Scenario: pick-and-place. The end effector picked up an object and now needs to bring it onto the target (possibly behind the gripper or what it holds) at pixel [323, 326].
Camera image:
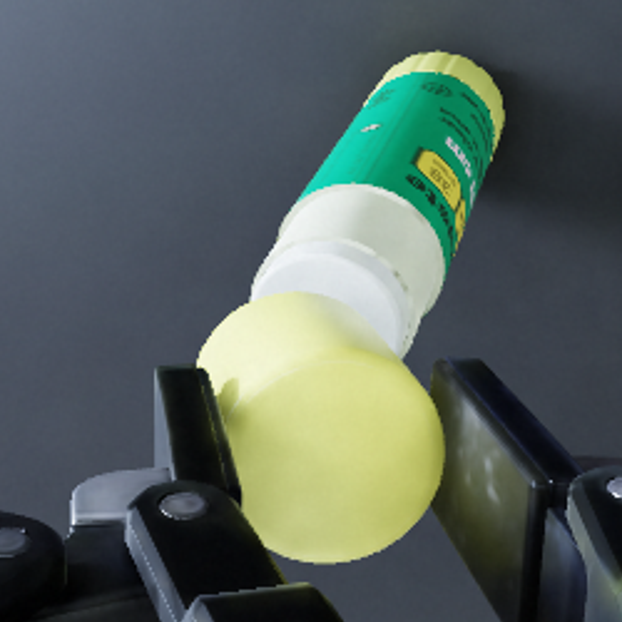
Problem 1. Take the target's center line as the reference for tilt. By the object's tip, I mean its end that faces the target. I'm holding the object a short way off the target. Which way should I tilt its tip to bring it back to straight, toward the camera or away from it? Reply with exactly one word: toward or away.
toward

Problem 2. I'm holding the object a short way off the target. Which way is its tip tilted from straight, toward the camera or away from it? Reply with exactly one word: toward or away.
away

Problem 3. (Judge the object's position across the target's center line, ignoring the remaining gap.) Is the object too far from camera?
Yes

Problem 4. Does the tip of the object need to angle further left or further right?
Further right

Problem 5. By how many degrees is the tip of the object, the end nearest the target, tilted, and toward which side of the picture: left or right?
18° to the left
